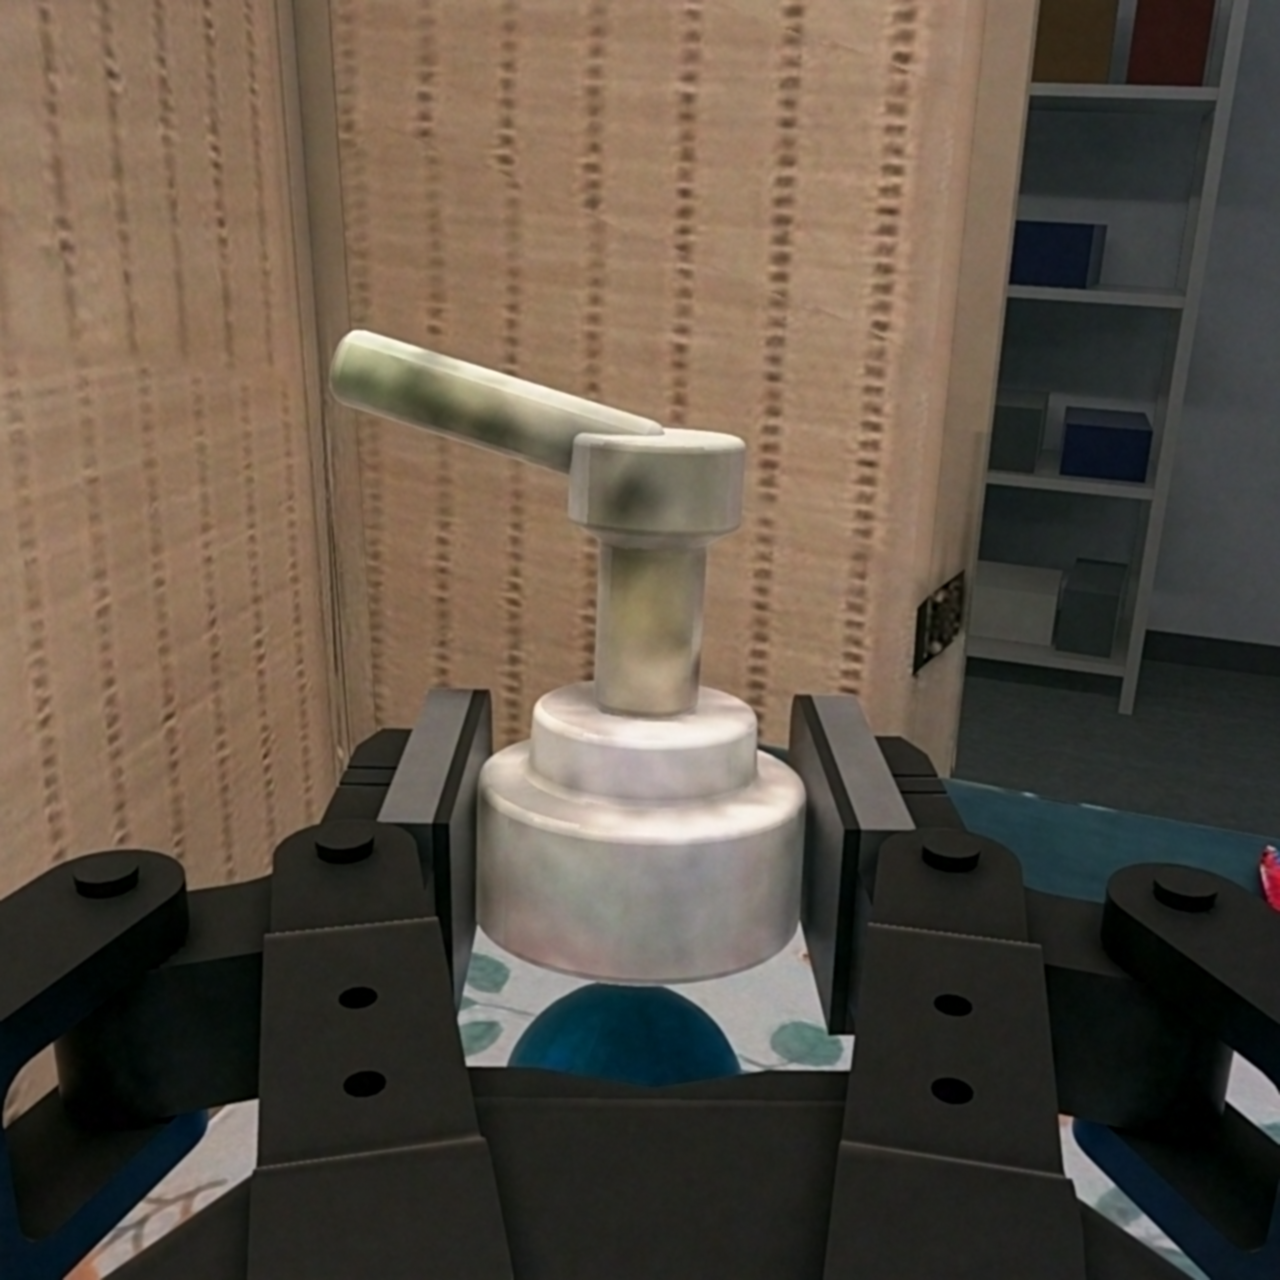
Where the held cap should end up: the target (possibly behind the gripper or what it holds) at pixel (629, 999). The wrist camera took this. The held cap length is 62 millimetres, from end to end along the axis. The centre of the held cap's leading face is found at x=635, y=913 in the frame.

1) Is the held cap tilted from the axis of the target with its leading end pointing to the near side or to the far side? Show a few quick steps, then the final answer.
If it were straight, the held cap would be seen about 62° from end-on
It's seen about 66° from end-on
Its tail end leans 66 - 62 = 4° to the far side, so its leading end points to the near side
So: near side
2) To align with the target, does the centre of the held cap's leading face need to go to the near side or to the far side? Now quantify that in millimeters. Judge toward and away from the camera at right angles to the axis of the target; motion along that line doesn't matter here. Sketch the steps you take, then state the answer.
Leading end at x=635, y=913, target at x=629, y=999
Gap along the axis ≈ 13.6 mm
Pushed straight on, it lands at x=629, y=1020
Its miss has a component of 20.7 px to the near side
Scale that way ≈ 4.74 px/mm
Offset = 20.7 / 4.74 = 4.4 mm
So: 4.4 mm to the far side
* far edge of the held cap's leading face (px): x=639, y=853
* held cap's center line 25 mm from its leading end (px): x=646, y=697
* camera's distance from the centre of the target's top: 17.0 cm
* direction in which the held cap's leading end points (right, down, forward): [-0.05, 0.97, 0.23]
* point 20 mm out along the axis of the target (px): x=638, y=844
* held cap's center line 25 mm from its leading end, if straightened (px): x=647, y=703
